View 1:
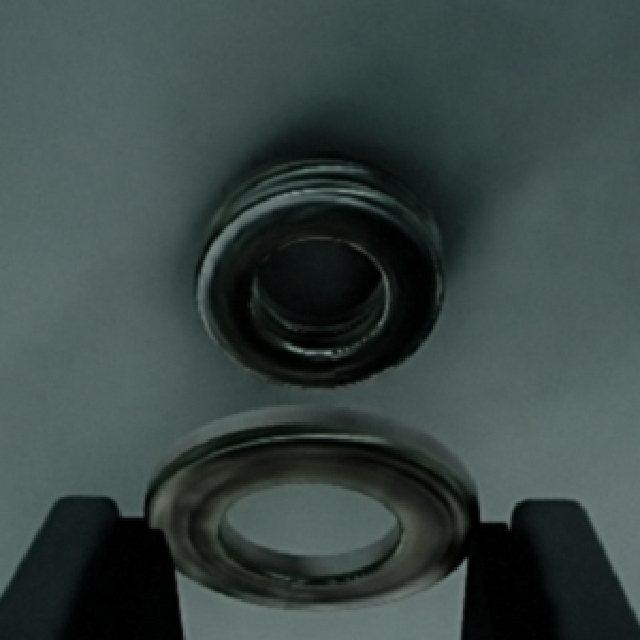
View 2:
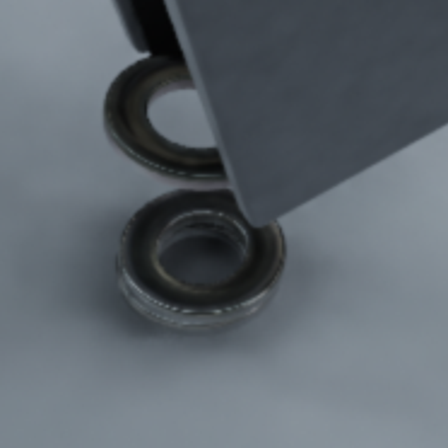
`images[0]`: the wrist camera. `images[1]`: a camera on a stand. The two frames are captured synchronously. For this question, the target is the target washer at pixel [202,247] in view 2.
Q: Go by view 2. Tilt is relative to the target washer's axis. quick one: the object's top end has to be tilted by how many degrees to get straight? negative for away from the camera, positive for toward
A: +2°
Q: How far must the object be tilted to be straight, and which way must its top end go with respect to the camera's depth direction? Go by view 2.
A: 2 degrees, top end toward the camera
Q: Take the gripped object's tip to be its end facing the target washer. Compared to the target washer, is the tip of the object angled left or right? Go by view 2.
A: Left.
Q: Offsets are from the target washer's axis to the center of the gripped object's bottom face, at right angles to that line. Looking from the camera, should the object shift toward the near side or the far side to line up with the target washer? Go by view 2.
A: Far side
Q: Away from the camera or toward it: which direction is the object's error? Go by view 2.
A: Toward the camera.
